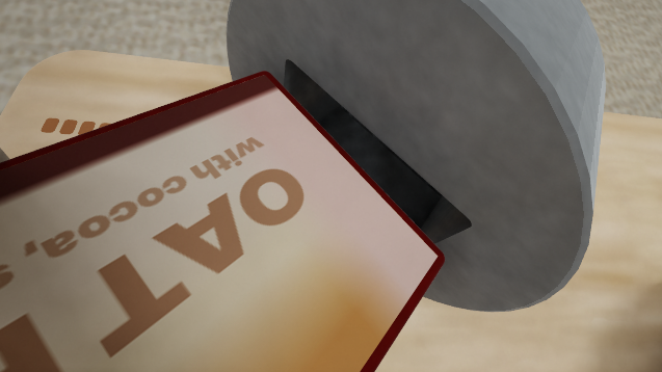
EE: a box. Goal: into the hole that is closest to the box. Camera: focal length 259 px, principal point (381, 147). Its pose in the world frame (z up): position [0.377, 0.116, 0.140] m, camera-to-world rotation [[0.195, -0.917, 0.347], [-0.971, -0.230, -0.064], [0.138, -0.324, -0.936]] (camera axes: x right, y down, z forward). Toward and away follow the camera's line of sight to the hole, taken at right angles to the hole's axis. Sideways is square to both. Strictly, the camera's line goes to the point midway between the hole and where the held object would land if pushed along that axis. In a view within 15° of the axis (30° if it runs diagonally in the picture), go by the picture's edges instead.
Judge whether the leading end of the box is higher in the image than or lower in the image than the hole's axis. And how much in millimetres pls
Higher, 1 mm
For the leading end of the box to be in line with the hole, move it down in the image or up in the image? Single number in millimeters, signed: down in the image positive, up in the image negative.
+1
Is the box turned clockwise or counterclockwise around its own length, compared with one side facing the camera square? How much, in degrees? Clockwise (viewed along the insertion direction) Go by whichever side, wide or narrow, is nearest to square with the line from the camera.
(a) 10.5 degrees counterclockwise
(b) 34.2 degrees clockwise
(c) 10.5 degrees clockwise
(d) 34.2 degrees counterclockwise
a
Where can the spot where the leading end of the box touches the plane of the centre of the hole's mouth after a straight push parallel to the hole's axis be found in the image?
(352, 172)
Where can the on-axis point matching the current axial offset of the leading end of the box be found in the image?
(332, 193)
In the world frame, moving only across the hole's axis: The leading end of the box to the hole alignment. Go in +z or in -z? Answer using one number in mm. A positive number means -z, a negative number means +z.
+2
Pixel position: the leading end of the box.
(333, 189)
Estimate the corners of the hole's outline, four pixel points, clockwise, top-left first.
(285, 55), (475, 224), (398, 261), (278, 147)
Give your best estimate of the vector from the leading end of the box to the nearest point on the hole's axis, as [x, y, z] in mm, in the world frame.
[-0.7, 0.1, -1.9]
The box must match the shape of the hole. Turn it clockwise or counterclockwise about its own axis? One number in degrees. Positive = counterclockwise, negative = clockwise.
+0.1
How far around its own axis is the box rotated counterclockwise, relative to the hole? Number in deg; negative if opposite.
-0.1
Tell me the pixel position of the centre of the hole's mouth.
(351, 175)
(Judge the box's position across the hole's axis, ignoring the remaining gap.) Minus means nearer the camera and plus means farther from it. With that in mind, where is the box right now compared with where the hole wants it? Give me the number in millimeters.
-2 mm
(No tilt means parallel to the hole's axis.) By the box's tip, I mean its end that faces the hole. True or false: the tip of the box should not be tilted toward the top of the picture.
False
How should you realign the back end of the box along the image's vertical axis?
Tilt it down
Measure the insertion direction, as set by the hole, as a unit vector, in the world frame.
[0.82, -0.48, -0.33]
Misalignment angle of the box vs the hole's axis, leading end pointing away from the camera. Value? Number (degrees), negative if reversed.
-1.6
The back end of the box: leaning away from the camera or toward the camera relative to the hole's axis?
Away
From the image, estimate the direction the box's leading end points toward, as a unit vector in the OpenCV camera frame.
[0.63, -0.49, 0.60]
